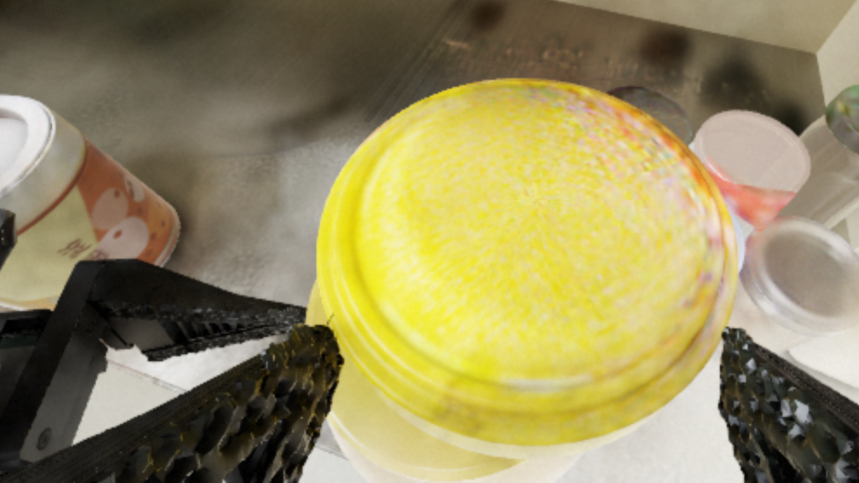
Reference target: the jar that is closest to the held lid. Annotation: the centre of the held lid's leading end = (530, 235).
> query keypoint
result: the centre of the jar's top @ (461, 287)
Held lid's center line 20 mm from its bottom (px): (534, 199)
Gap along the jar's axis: 22.5 mm
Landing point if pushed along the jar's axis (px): (529, 262)
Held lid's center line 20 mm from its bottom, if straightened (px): (532, 203)
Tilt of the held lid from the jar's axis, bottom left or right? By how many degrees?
Left, 3 deg
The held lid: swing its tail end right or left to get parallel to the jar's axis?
Left
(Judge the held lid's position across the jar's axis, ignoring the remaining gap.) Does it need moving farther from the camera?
No.
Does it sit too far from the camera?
Yes.
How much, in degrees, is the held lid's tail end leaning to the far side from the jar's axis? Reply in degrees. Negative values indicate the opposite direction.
+4
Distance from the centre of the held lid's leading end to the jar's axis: 26.0 mm
